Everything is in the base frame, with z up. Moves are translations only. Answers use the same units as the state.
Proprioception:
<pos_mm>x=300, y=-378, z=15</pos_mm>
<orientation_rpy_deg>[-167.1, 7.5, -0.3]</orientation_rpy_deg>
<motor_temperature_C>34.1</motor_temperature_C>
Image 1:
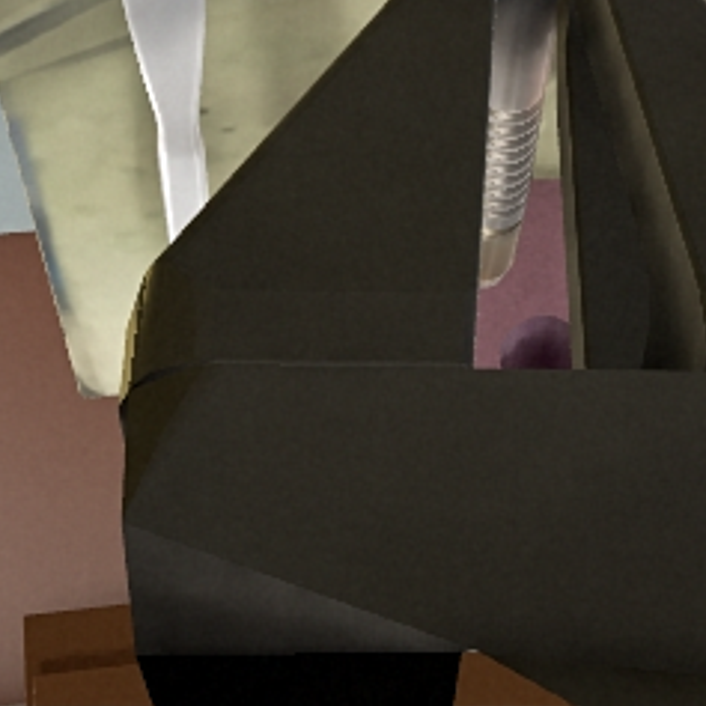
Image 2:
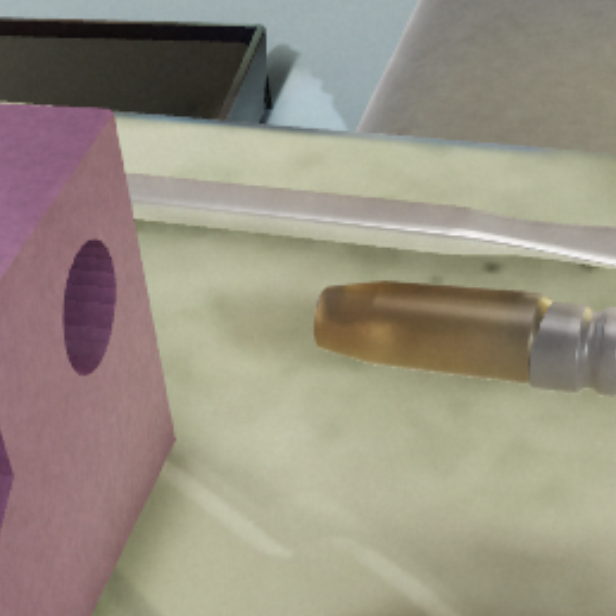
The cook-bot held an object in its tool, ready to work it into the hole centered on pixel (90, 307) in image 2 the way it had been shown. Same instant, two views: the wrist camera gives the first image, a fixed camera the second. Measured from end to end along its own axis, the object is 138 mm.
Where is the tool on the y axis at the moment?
-378 mm
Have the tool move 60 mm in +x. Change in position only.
x=60, y=0, z=0
